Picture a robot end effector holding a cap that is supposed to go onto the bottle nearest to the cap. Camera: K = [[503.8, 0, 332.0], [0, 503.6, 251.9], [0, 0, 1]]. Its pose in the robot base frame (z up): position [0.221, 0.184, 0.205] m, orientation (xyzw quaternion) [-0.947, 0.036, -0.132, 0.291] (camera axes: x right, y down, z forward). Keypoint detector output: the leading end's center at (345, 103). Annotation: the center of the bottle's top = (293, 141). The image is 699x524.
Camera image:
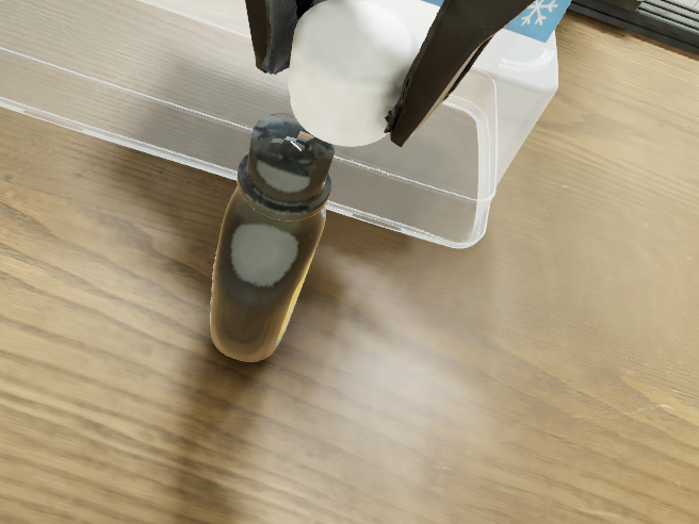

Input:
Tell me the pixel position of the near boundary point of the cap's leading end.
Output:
(335, 145)

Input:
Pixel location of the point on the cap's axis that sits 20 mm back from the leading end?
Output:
(357, 41)

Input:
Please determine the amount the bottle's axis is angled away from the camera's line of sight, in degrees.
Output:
48°

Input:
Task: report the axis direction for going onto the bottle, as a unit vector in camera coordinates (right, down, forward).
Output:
[-0.23, 0.56, 0.80]

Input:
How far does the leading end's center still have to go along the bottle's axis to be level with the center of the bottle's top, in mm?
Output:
15.8 mm

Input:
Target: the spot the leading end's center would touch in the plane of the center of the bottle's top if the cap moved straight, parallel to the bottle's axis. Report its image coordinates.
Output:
(331, 147)

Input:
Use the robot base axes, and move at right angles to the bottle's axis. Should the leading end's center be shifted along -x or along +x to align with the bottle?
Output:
-x

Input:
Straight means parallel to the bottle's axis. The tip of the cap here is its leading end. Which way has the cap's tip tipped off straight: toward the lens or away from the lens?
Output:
Away from the lens, by 9°.

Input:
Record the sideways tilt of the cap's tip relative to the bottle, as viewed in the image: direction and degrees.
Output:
Right, 5°

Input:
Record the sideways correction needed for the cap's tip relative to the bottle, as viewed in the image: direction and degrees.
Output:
Left, 5°

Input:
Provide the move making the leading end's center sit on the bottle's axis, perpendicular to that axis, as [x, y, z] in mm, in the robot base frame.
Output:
[-10.9, 1.4, 0.0]

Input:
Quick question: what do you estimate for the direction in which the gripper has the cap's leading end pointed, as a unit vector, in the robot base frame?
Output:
[0.13, 0.12, -0.98]

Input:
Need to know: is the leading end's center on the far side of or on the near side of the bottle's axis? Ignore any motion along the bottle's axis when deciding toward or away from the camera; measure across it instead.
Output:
Far side

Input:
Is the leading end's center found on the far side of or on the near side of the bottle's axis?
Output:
Far side

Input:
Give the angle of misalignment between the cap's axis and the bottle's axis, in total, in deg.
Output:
10°
